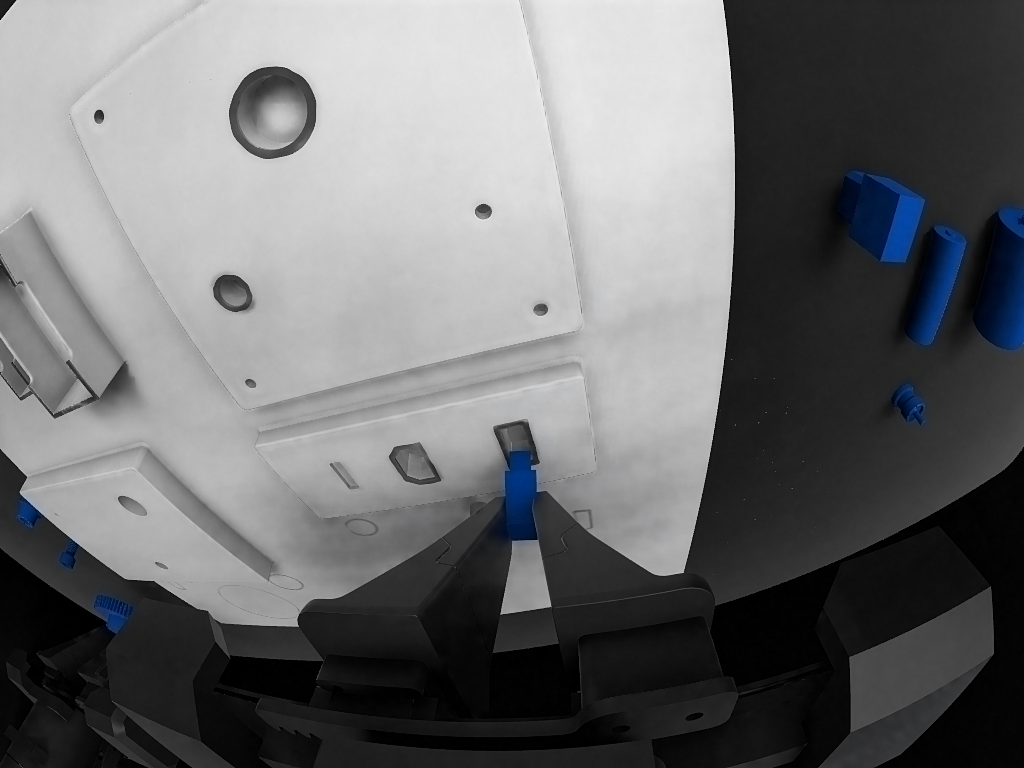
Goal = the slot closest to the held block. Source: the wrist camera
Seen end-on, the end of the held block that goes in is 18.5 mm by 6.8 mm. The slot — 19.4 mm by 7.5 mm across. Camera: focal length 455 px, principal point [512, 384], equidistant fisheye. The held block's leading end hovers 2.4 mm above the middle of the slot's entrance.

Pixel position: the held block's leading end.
[520, 468]
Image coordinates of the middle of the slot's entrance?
[517, 446]
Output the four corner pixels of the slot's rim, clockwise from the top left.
[499, 429], [522, 425], [534, 461], [513, 465]
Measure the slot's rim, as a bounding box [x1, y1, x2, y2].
[499, 425, 534, 465]
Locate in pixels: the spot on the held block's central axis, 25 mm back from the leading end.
[522, 529]
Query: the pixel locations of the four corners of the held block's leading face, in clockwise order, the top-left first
[509, 451], [530, 450], [531, 485], [512, 485]
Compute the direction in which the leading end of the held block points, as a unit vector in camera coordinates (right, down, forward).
[0.00, -0.63, 0.78]
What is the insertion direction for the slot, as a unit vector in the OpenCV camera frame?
[-0.08, -0.67, 0.74]
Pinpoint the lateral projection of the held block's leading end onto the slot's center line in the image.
[518, 451]
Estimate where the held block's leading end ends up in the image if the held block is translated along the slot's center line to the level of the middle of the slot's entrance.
[520, 463]
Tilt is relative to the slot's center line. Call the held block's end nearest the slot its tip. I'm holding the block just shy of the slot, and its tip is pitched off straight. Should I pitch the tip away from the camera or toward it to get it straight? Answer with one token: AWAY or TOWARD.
TOWARD
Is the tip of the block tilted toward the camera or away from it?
away
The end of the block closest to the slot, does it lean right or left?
It leans right.
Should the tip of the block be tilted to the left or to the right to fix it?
The tip should be tilted to the left.
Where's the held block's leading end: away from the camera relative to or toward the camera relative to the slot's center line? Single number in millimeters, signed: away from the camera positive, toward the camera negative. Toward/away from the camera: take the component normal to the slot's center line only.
9.6
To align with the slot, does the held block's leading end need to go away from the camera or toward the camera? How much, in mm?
Toward, 9.6 mm
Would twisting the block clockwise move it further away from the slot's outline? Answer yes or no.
Yes
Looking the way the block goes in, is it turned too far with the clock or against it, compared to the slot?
With it
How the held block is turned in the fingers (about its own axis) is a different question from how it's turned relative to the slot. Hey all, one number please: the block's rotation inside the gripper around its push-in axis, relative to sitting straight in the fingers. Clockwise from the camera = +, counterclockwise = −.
8°
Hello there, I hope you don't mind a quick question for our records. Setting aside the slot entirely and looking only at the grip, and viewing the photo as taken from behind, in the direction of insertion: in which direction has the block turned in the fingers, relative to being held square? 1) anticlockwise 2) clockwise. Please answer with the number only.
2
